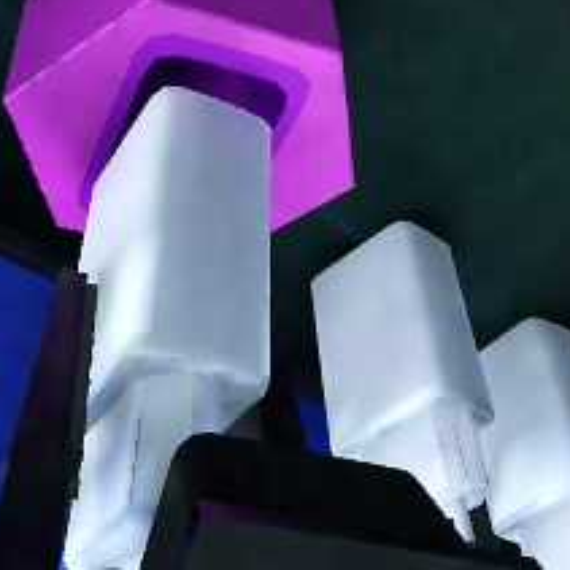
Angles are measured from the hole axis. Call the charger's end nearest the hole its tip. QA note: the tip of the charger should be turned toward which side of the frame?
Left
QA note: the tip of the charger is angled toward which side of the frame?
Right
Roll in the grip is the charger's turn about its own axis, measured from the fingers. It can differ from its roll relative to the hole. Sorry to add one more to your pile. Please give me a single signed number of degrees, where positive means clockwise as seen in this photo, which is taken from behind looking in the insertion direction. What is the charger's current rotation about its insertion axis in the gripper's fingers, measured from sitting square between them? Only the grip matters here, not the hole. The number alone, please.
7.6
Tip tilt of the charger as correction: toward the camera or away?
As correction, the tip should be tilted 3.1° away from the camera.
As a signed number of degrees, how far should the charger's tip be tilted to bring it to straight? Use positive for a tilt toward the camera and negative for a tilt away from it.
-3.1°
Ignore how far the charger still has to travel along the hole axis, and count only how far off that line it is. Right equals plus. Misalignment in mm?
-2.0 mm
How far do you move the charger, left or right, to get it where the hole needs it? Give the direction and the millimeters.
2.0 mm right
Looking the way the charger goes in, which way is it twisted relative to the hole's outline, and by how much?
Clockwise, 6.2°
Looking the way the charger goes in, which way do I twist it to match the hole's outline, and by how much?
Counterclockwise, 6.2°
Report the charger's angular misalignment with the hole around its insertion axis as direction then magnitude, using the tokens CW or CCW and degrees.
CW 6.2
